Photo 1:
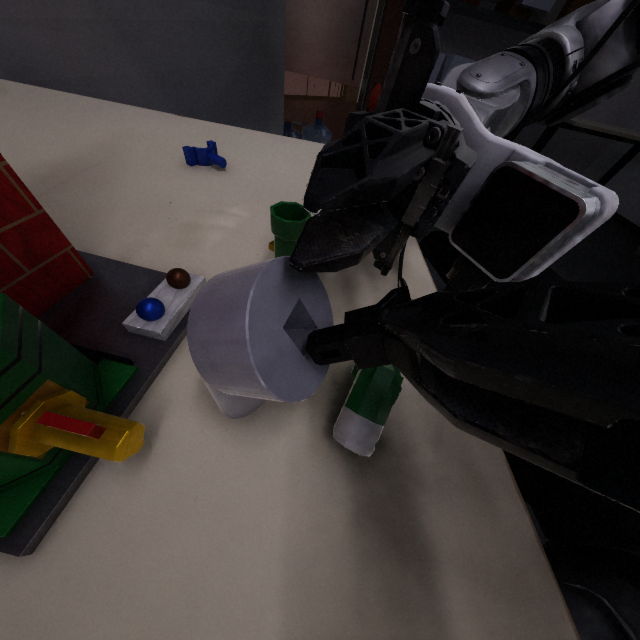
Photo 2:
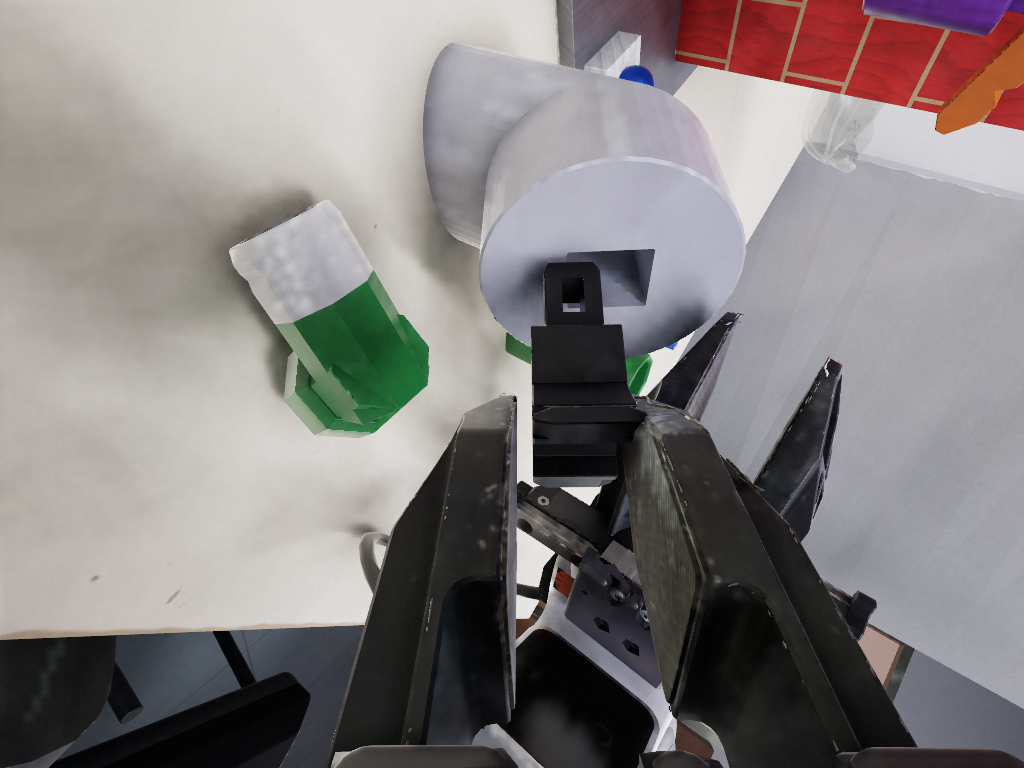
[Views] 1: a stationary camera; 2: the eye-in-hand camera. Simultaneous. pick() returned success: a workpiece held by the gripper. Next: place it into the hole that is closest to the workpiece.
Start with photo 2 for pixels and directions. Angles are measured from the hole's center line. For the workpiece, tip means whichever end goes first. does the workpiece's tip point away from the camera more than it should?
no

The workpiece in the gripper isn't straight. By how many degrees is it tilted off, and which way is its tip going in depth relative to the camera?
13°, tip toward the camera

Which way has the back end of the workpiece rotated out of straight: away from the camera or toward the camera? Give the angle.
Away from the camera, 13°

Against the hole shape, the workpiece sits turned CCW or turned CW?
CW

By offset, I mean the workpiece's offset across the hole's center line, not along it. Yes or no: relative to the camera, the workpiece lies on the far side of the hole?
No

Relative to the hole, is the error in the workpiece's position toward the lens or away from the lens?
Toward the lens

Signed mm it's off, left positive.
8 mm
